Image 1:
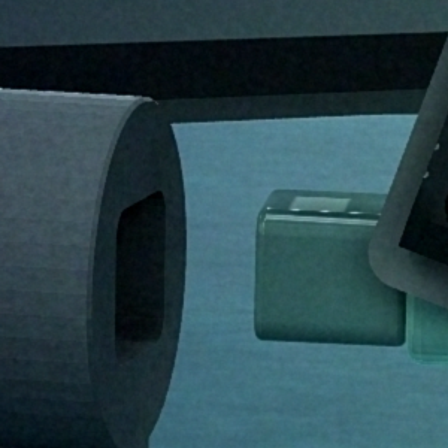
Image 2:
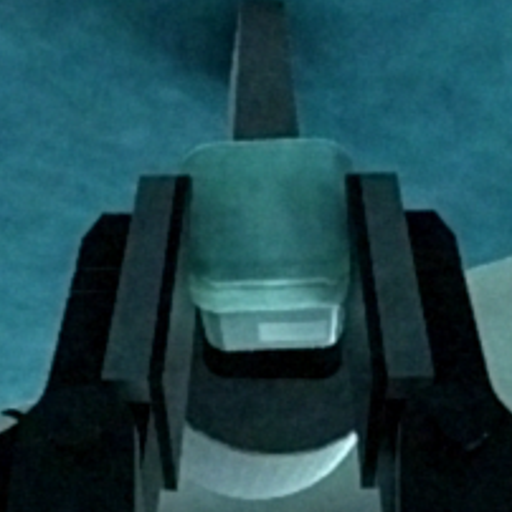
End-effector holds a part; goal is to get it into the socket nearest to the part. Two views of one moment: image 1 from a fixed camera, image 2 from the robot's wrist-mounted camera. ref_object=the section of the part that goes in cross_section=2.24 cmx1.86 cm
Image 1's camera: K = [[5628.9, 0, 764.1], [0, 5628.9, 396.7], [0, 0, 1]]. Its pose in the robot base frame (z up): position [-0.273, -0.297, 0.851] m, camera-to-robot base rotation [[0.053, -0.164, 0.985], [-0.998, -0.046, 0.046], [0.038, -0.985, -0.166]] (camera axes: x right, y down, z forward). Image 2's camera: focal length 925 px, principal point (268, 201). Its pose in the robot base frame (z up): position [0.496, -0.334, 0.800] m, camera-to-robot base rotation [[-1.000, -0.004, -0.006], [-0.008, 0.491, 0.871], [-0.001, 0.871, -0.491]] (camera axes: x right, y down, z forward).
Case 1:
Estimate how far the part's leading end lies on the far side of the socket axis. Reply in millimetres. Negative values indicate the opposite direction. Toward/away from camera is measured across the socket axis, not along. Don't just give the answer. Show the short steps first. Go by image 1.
Image 1: leading end at (262, 263), socket at (140, 277)
Image 2: leading end at (273, 298), socket at (272, 321)
Let g be the gap along the axis, d the offset away from image 1's camera, and s the offset downward in image 1
s ≈ -2.9 mm
In image 1 it looks 16.6 mm out along the axis: 0.97 g + 0.26 d = 16.6
In image 2 it looks -1.1 mm across the axis (right is positive): -0.99 d - 0.14 s = -1.1
Solving: g = 16.7 mm, d = 1.5 mm
Answer: 1.5
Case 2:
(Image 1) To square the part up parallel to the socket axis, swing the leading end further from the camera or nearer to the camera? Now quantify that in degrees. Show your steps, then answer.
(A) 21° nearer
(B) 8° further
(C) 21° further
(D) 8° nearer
Leading end at (262, 263)
10 mm back along its center line: (334, 267)
If it were straight, that would be at (332, 268)
The difference has a component of 2.4 px further from the camera
At about 1.66 px/mm, that's 2.4 / 1.66 = 1.4 mm
Its rear end leans asin(1.4 / 10) = 8° that way, so its leading end points nearer to the camera
Answer: B
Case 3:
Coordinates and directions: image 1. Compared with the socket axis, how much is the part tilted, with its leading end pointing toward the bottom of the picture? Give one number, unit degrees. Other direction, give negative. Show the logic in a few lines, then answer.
Leading end at (262, 263)
10 mm back along its center line: (334, 267)
If it were straight, that would be at (332, 268)
The difference has a component of 1.2 px toward the top of the picture
At about 7.23 px/mm, that's 1.2 / 7.23 = 0.2 mm
Its rear end leans asin(0.2 / 10) = 1° that way, so its leading end points toward the bottom of the picture
Answer: 1
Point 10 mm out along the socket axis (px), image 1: (210, 281)
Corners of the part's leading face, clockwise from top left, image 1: (272, 184), (268, 314), (252, 344), (255, 211)
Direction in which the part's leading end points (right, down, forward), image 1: [-1.00, -0.05, 0.01]
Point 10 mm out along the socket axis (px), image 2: (279, 300)
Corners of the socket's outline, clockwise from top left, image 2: (204, 267), (336, 270), (343, 379), (203, 377)
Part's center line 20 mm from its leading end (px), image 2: (269, 244)
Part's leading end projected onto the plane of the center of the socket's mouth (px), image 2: (262, 334)
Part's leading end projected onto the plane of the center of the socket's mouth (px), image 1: (144, 256)
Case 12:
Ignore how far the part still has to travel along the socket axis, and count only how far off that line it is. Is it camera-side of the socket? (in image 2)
Yes.
